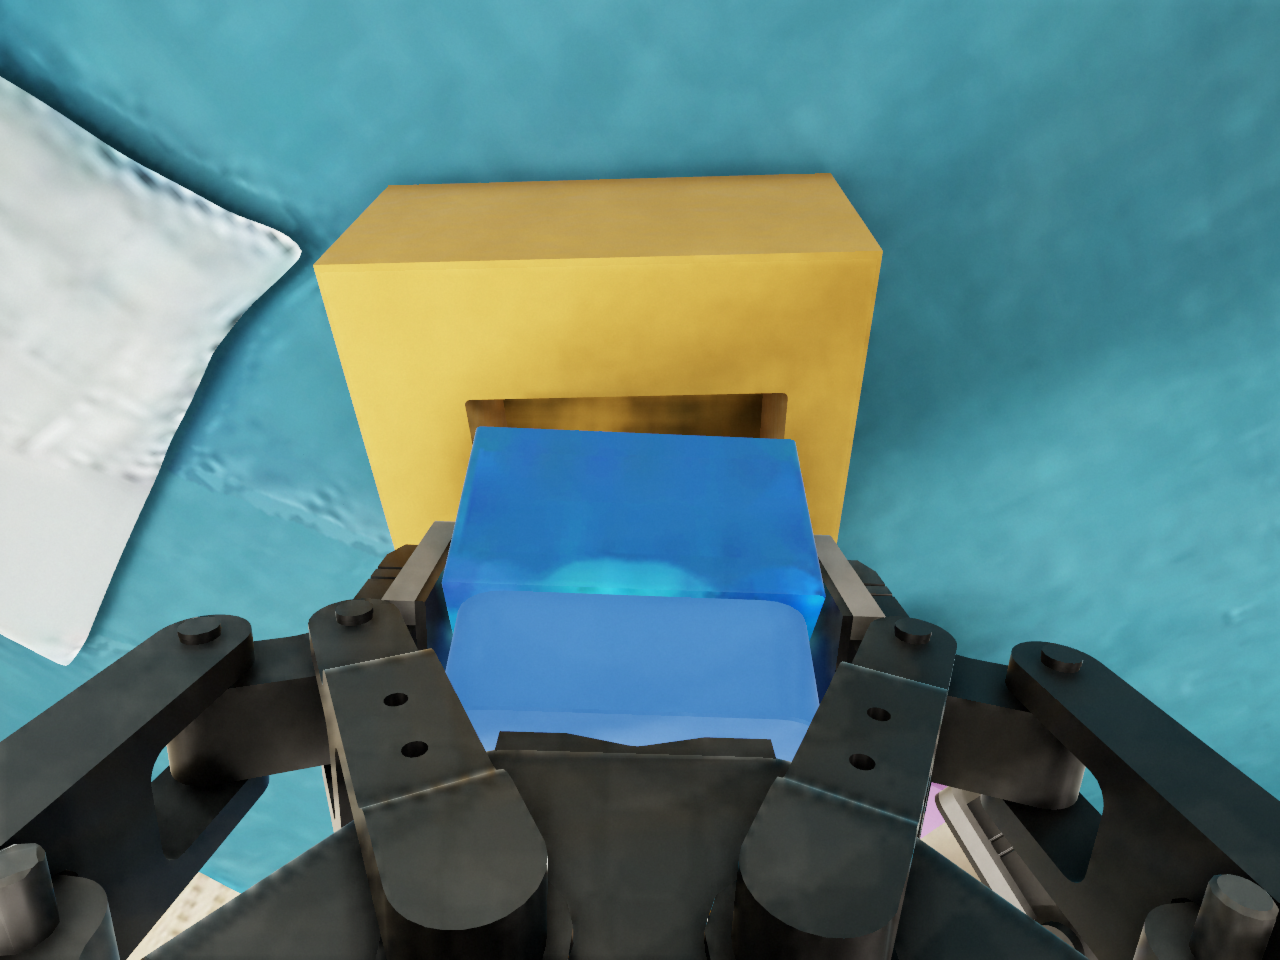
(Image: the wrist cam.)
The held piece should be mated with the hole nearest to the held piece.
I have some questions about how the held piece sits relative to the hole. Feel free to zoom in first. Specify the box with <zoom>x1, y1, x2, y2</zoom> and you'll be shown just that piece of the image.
<zoom>330, 320, 940, 930</zoom>
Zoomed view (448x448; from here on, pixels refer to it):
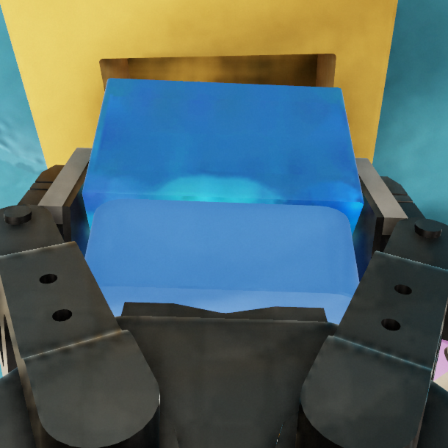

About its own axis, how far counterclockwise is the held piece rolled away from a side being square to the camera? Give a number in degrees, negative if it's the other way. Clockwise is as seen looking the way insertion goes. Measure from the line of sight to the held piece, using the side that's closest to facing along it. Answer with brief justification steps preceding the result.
Across its leading end, its midline runs from (117, 155) to (323, 163)
Square to the camera, that would run from (117, 157) to (324, 162)
So it's rolled about 1° clockwise
So: -1

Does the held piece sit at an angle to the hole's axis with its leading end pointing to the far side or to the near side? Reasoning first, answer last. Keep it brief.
Leading end at (221, 159)
30 mm back along its center line: (219, 246)
If it were straight, that would be at (218, 234)
The difference has a component of 12.7 px to the far side
At about 2.57 px/mm, that's 12.7 / 2.57 = 4.9 mm
Its tail end leans asin(4.9 / 30) = 9° that way, so its leading end points to the near side
So: Near side

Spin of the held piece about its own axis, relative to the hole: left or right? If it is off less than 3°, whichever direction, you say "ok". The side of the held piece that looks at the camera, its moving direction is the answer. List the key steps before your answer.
Across its leading end, its midline runs from (117, 155) to (323, 163)
Matched to the hole, that would run from (118, 160) to (324, 158)
So it's rolled about 5° right
So: Right

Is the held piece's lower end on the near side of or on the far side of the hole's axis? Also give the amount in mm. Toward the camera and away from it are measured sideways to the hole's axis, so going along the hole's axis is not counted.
1.0 mm to the near side

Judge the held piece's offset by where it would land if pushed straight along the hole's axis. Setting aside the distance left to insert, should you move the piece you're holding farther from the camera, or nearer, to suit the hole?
Farther
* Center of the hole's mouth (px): (221, 148)
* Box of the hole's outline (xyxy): [98, 53, 337, 224]
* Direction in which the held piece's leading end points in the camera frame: [0.01, -0.72, 0.70]
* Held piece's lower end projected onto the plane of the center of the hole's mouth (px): (221, 146)
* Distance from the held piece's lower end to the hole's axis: 1.0 mm
